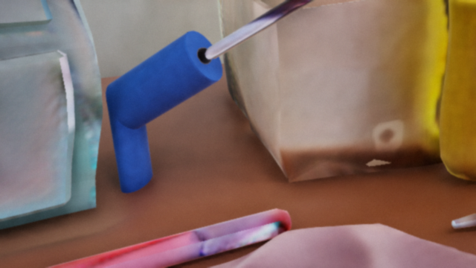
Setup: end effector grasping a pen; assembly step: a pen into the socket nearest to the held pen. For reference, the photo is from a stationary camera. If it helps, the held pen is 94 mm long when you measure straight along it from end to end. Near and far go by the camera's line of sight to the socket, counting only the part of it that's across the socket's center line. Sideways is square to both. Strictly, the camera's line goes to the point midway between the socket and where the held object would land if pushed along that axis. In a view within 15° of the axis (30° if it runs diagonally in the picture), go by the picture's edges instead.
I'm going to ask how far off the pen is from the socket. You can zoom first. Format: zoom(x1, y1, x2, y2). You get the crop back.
zoom(150, 0, 270, 120)
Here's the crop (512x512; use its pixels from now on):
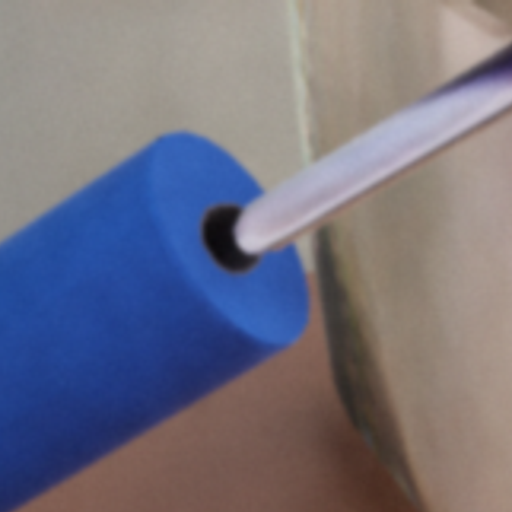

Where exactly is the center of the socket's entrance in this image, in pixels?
(232, 237)

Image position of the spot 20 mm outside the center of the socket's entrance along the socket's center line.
(421, 118)

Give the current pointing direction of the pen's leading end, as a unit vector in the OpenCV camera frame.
[-0.81, 0.44, 0.39]

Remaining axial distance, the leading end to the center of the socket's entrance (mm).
3.4 mm

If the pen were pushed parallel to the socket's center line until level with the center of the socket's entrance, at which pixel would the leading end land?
(218, 255)

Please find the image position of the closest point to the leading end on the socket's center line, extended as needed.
(263, 218)

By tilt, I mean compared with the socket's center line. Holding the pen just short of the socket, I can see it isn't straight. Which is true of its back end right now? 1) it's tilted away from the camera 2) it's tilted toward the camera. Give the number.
1

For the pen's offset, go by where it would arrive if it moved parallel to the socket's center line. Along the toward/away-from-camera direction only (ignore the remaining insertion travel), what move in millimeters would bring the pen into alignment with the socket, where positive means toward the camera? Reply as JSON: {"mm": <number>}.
{"mm": -4.0}
